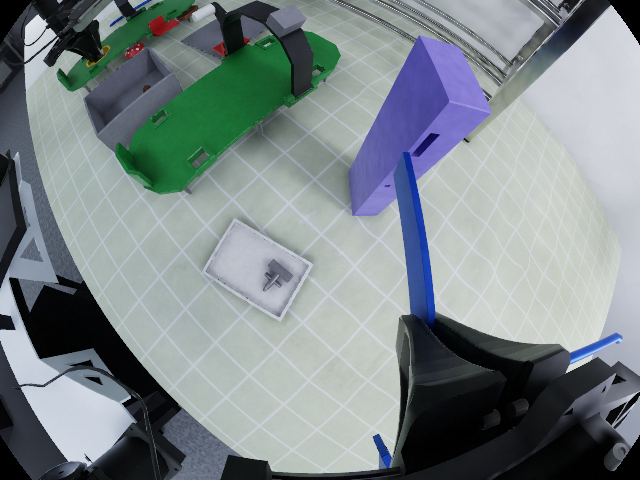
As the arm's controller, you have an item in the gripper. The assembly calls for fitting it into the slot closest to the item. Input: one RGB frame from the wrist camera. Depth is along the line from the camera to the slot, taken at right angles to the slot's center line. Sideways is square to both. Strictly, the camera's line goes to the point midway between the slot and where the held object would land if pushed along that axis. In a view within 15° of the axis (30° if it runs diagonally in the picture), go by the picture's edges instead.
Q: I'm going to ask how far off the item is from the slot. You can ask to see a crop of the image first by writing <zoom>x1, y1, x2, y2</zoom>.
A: <zoom>300, 110, 540, 350</zoom>
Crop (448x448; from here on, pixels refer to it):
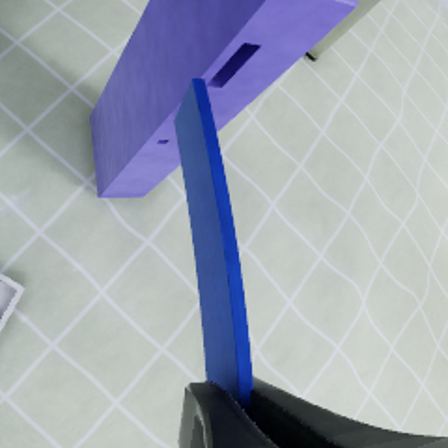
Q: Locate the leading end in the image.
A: [188, 101]
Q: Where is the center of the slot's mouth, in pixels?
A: [232, 66]
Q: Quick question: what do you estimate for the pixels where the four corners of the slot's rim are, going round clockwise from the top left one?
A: [243, 42], [261, 45], [221, 87], [205, 86]
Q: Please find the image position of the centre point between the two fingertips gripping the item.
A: [221, 410]
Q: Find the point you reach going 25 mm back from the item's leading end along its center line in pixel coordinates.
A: [202, 173]
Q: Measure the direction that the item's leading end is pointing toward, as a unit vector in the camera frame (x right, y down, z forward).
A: [-0.03, -0.95, 0.31]
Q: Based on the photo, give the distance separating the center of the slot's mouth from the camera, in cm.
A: 15.2 cm
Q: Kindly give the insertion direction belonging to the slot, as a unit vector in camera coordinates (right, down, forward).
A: [-0.06, -0.98, 0.19]
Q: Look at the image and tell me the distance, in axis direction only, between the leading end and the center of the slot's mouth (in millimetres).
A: 6.7
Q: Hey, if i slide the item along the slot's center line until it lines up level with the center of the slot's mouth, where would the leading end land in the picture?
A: [184, 82]
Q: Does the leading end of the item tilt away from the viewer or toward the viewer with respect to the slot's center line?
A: away
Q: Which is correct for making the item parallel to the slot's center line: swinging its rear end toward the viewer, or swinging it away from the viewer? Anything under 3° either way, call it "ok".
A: away
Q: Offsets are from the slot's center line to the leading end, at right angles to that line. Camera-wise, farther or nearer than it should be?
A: Farther
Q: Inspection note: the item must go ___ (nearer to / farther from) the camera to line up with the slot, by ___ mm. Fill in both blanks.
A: Nearer to, 4.0 mm
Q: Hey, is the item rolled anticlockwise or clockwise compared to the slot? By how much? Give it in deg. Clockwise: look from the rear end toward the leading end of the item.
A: 8° anticlockwise
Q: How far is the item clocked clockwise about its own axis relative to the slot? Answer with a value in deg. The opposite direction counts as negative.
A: -8
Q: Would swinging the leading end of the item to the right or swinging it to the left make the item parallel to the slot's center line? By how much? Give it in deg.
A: 1° right
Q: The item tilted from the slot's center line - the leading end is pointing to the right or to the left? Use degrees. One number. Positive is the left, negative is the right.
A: 1
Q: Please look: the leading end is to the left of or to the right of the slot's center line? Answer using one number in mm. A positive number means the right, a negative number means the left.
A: -15.7
